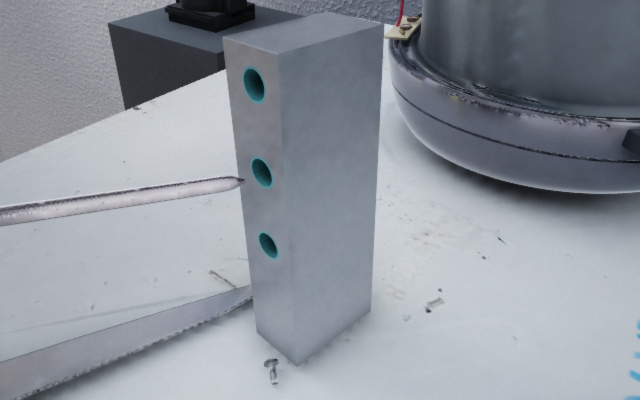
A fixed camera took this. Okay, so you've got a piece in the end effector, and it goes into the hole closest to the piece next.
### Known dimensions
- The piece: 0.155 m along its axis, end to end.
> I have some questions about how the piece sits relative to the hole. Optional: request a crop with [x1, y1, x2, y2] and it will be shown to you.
[120, 130, 270, 280]
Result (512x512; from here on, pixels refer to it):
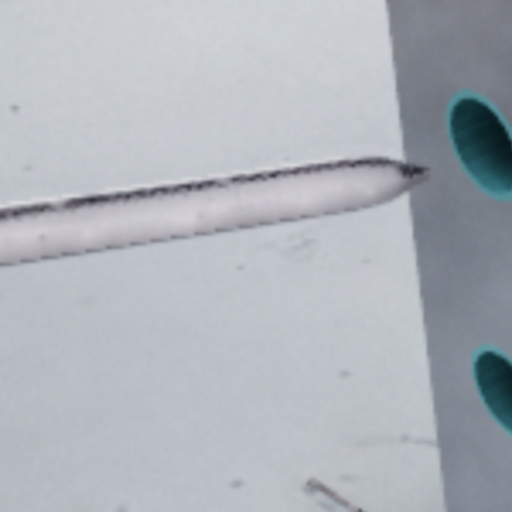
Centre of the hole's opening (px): x=483, y=146
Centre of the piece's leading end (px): x=427, y=173
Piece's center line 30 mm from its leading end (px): x=43, y=226
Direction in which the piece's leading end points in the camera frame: [0.79, -0.14, 0.60]
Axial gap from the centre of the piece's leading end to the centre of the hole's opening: 7 mm
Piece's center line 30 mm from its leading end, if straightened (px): x=76, y=330
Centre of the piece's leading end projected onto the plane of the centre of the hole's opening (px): x=498, y=142
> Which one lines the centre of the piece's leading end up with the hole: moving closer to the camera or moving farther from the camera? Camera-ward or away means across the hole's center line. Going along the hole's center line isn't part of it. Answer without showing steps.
Farther
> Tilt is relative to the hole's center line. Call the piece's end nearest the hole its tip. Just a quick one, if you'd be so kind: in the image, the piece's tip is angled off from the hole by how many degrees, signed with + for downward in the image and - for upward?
+14°
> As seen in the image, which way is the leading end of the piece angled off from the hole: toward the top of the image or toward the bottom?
bottom
